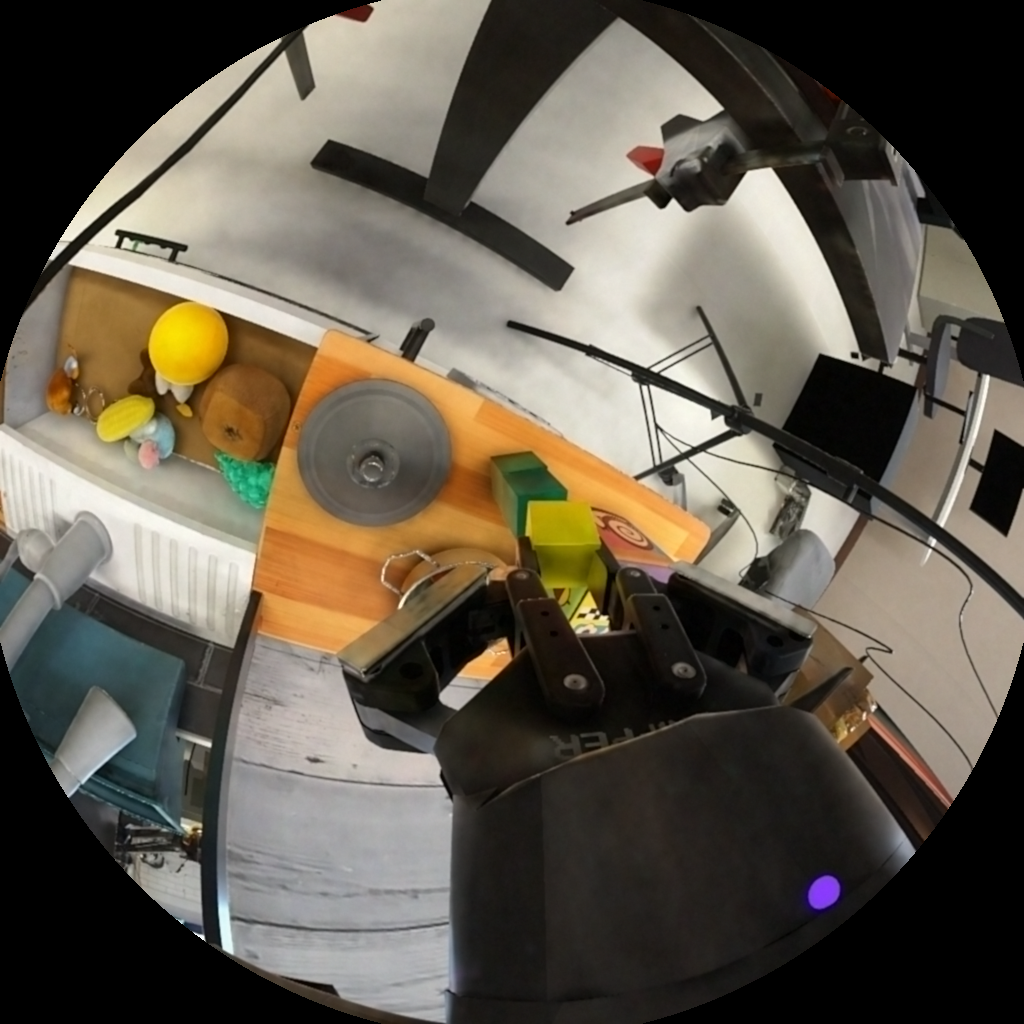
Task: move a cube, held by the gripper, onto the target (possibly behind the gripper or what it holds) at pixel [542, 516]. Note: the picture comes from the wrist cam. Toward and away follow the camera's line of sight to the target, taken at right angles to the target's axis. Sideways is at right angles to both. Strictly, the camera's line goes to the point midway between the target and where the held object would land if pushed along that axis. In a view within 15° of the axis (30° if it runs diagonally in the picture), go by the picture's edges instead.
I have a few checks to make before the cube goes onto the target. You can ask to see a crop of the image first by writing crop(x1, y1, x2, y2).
crop(460, 420, 650, 610)
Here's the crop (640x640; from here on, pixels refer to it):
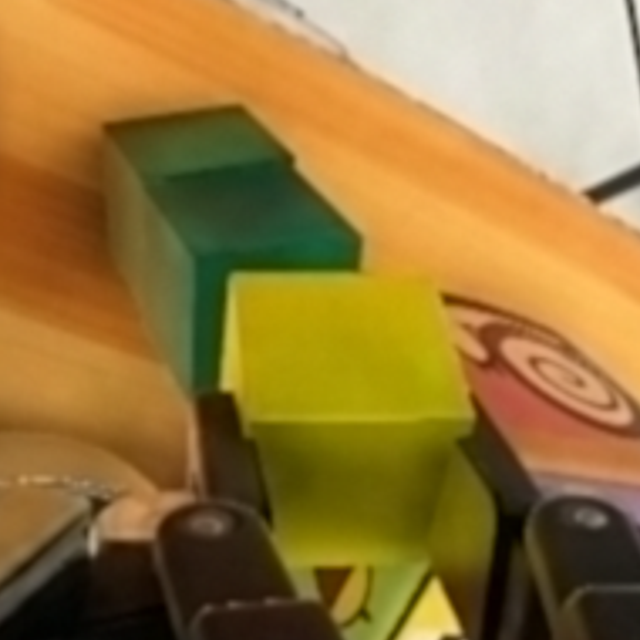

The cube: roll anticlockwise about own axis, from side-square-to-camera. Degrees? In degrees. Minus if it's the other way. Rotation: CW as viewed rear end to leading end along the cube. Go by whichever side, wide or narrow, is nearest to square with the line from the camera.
-14

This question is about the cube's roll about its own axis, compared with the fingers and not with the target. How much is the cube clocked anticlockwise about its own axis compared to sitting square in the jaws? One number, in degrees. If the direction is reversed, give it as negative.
-1

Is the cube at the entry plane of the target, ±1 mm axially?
No

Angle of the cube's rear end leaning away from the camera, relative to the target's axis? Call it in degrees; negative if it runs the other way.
1
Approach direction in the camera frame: [-0.30, -0.48, 0.83]
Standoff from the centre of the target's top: 20.1 mm
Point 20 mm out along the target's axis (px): [326, 389]
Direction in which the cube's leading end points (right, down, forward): [-0.03, -0.66, 0.75]
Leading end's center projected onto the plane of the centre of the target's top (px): [272, 288]
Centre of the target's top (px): [277, 325]

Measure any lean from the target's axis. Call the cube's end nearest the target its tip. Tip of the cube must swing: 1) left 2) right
1

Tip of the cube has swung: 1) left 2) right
2
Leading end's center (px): [321, 351]

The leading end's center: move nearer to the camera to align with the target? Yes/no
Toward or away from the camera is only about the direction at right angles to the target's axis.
No
